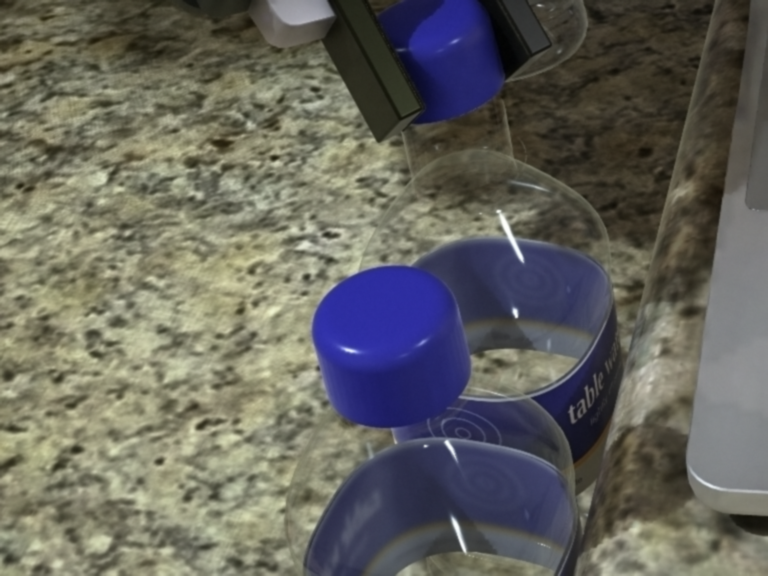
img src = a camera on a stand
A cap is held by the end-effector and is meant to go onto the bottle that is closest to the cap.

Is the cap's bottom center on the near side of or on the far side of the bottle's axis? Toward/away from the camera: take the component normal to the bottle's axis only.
Far side

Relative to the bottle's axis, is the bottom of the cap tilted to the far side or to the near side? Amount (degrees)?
Near side, 7°

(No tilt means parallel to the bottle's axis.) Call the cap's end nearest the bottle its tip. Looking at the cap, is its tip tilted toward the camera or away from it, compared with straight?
toward

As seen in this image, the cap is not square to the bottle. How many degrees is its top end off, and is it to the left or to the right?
3 degrees, to the left

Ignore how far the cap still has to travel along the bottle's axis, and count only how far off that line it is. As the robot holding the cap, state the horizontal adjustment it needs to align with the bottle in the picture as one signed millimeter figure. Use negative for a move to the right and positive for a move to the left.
-1.6 mm

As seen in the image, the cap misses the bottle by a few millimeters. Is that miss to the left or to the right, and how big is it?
To the left, 1.6 mm

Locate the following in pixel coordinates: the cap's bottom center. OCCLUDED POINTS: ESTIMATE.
[440, 91]

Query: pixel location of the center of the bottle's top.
[452, 115]

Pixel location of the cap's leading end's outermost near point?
[446, 121]

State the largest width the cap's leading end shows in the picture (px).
131 px

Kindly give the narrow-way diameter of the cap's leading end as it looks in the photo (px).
59 px

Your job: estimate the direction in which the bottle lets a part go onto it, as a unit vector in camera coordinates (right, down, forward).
[0.18, 0.74, 0.64]

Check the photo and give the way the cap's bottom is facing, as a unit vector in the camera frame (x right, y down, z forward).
[0.24, 0.81, 0.54]

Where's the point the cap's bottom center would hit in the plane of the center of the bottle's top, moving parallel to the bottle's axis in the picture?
[444, 108]
